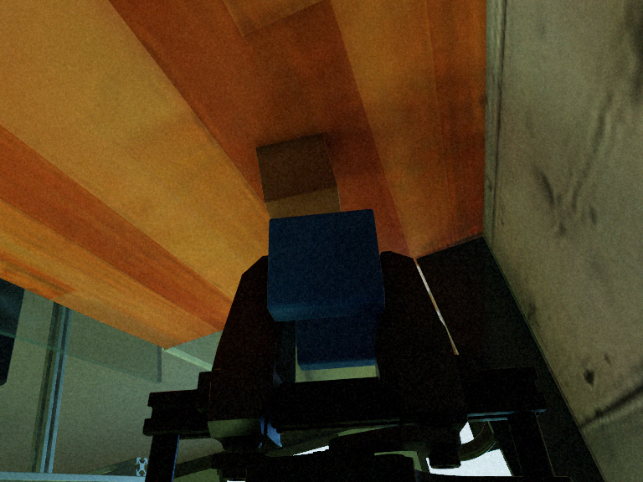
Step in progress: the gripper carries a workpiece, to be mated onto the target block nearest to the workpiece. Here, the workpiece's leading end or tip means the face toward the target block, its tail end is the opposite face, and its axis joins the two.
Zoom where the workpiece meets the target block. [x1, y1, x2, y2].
[140, 30, 450, 340]
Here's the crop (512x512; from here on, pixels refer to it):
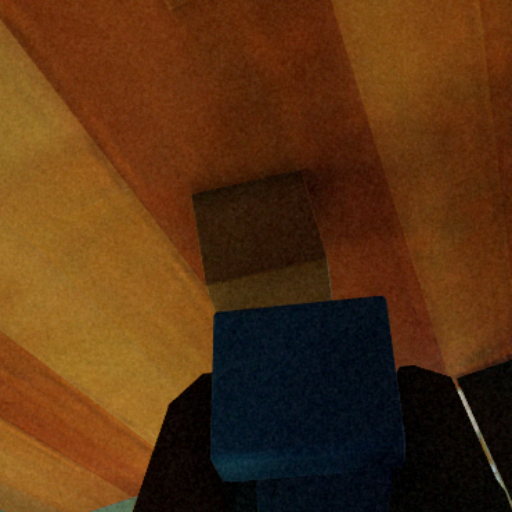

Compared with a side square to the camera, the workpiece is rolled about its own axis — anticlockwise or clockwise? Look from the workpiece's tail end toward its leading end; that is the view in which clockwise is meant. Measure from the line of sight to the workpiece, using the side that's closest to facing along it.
anticlockwise

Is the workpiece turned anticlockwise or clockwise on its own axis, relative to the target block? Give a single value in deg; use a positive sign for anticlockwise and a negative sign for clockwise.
0

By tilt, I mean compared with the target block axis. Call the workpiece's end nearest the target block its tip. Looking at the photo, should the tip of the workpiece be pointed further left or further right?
It should be pointed further left.

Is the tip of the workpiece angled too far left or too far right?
Too far right

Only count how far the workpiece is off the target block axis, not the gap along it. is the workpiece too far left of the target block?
no

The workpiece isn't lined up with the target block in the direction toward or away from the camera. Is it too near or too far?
Too near

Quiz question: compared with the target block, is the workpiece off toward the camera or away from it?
Toward it
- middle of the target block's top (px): (275, 309)
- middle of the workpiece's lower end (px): (314, 384)
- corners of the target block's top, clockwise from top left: (203, 285), (329, 257), (337, 329), (228, 354)
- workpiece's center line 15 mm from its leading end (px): (318, 452)
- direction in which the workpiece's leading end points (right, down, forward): [-0.05, -0.85, 0.53]
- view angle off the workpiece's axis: 61°

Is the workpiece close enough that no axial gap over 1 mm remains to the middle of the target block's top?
no
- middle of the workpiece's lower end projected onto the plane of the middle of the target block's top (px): (285, 269)
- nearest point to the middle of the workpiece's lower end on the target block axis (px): (300, 419)
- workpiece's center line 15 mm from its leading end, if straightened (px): (330, 449)
